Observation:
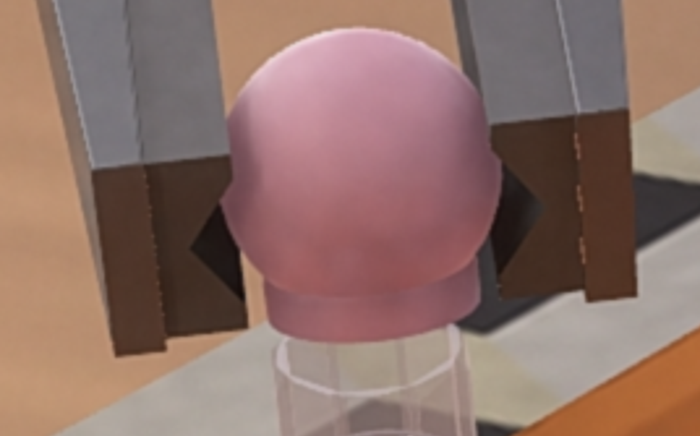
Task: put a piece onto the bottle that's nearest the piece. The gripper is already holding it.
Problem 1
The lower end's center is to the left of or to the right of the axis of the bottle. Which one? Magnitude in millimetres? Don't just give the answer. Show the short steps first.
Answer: Lower end at (374, 308), bottle at (369, 349)
Gap along the axis ≈ 4.0 mm
Pushed straight on, it lands at (377, 347)
Its miss has a component of 8.4 px to the right
Scale that way ≈ 11.1 px/mm
Offset = 8.4 / 11.1 = 0.8 mm
So: 0.8 mm right
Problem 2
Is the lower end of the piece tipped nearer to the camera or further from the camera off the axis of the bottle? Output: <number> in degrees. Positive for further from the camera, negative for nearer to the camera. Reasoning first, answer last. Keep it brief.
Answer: Lower end at (374, 308)
20 mm back along its center line: (351, 96)
If it were straight, that would be at (355, 110)
The difference has a component of 17.8 px further from the camera
At about 5.12 px/mm, that's 17.8 / 5.12 = 3.5 mm
Its upper end leans asin(3.5 / 20) = 10° that way, so its lower end points nearer to the camera
So: -10
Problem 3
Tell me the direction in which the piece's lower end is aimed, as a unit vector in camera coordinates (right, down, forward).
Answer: [0.10, 0.93, 0.36]
